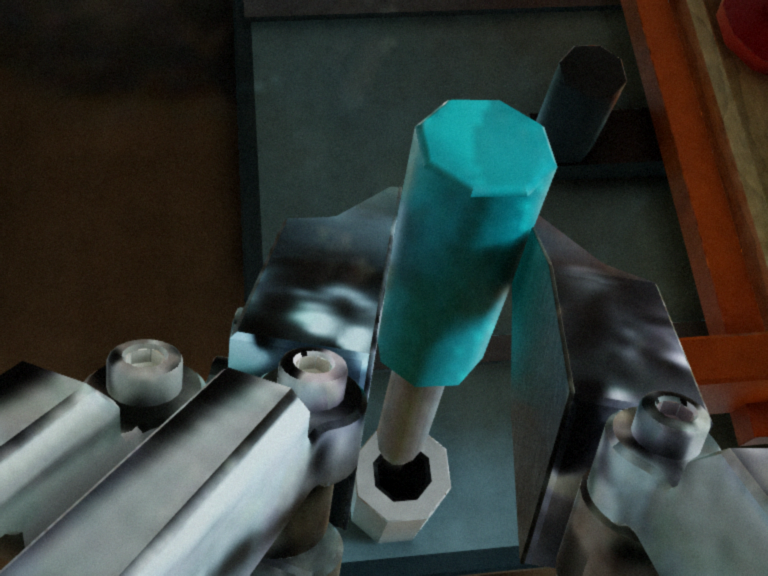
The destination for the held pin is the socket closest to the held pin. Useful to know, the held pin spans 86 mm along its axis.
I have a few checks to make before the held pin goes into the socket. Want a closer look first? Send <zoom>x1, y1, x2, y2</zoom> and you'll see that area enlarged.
<zoom>280, 370, 470, 560</zoom>
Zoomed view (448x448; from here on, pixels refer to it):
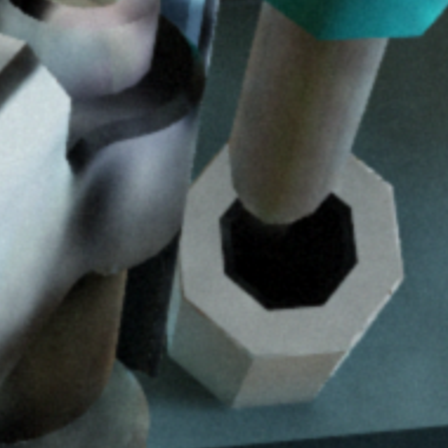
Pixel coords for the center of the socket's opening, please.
(288, 240)
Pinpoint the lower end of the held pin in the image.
(273, 197)
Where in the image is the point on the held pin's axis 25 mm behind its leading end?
(317, 49)
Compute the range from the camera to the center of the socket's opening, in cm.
20.6 cm
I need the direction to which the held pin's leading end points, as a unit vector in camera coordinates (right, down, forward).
[-0.12, 0.60, 0.79]
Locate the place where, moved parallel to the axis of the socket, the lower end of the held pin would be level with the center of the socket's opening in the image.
(251, 260)
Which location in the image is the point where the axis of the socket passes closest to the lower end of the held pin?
(315, 174)
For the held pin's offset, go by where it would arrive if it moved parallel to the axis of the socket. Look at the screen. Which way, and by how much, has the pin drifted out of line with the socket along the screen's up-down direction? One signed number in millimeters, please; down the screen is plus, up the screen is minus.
+2.0 mm
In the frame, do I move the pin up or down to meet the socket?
up
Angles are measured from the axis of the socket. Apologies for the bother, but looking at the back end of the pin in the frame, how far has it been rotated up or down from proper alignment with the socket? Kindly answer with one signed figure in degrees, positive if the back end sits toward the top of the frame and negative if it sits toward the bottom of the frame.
+13°
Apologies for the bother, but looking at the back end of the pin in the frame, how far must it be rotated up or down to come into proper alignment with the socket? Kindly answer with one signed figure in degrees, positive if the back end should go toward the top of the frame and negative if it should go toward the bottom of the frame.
-13°
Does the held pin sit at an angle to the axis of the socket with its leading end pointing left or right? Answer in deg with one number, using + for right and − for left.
-3
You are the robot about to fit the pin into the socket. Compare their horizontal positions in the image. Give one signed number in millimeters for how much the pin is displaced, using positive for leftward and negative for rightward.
+3.6 mm
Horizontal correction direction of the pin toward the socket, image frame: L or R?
R
